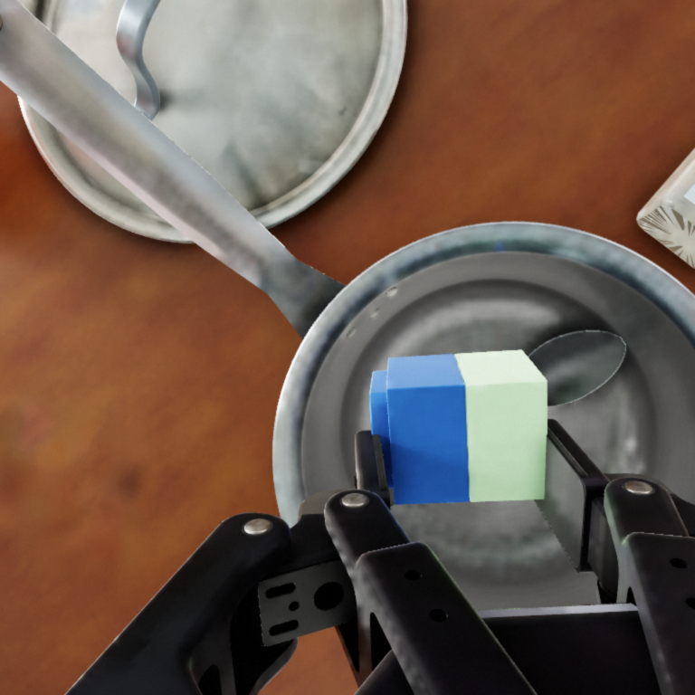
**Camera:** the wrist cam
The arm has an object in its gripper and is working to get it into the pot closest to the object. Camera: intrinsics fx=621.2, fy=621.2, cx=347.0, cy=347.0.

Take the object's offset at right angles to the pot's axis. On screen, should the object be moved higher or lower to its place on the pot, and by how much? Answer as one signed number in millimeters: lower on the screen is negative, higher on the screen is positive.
-20.5 mm

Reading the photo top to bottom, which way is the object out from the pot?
Toward the top

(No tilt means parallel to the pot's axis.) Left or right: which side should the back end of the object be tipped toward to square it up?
Left

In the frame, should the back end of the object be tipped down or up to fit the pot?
up

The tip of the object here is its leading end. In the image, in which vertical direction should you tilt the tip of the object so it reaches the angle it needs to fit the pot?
Down

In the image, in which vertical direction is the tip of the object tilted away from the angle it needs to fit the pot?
Up

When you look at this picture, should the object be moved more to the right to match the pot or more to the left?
right

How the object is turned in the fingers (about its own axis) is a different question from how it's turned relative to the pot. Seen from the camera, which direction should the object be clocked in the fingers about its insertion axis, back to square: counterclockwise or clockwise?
clockwise

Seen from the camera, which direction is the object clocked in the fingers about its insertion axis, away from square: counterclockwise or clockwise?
counterclockwise

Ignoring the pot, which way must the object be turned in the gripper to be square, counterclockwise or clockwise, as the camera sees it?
It must be turned clockwise in the gripper.
